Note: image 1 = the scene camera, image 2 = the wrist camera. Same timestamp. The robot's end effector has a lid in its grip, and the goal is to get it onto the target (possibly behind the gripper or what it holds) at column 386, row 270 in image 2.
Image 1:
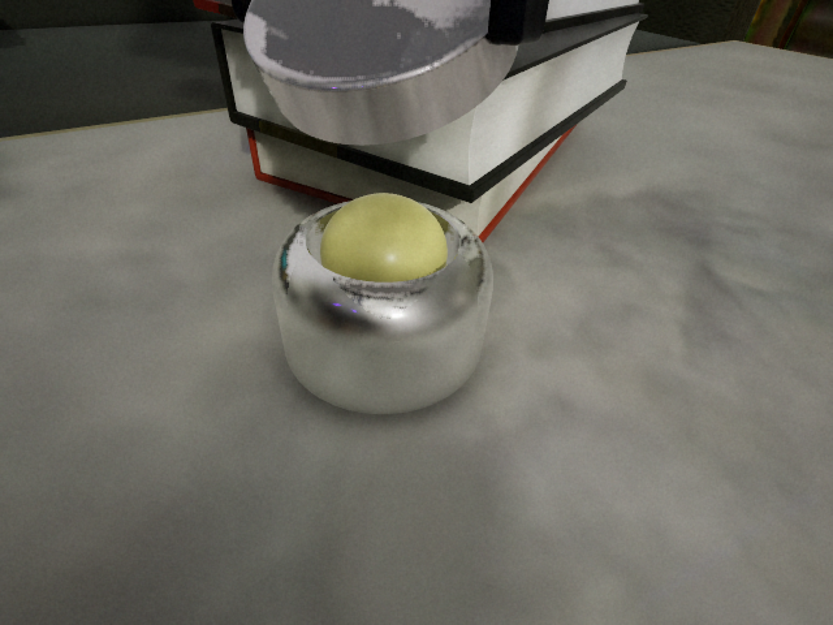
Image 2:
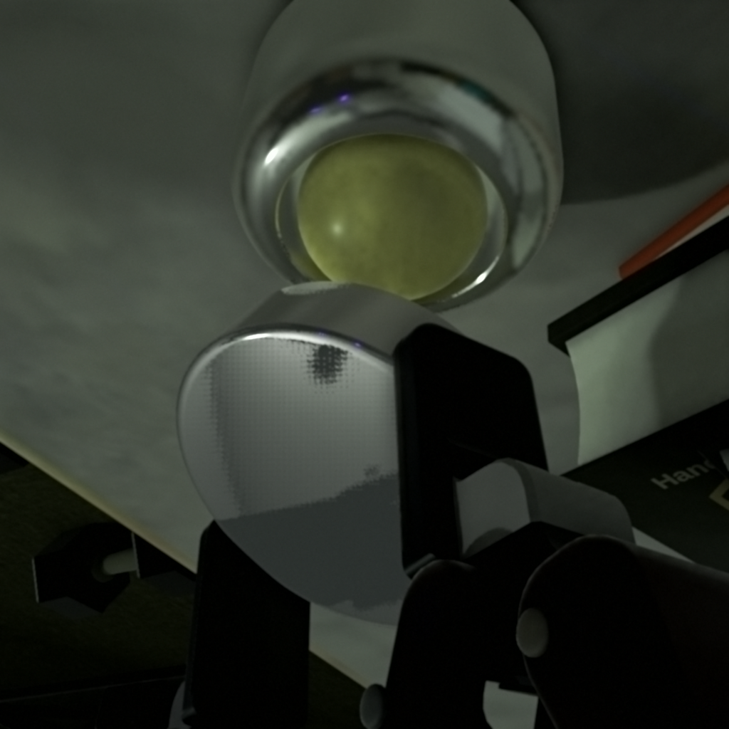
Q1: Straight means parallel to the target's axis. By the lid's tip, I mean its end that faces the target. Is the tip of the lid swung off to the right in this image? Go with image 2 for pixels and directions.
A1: Yes.
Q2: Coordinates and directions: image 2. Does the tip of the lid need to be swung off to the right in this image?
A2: No.
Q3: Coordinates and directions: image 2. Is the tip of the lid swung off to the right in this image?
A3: Yes.
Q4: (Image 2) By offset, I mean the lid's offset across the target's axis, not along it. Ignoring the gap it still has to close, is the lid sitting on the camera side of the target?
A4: No
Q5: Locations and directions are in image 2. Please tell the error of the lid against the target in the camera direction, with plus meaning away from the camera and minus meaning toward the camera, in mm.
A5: +1.6 mm
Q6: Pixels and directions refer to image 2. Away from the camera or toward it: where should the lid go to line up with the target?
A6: Toward it
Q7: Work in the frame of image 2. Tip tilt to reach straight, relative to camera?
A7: 15° toward the camera.
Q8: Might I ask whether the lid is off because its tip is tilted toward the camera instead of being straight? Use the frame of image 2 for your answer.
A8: No
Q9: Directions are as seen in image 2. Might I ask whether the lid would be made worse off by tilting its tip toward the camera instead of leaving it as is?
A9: No
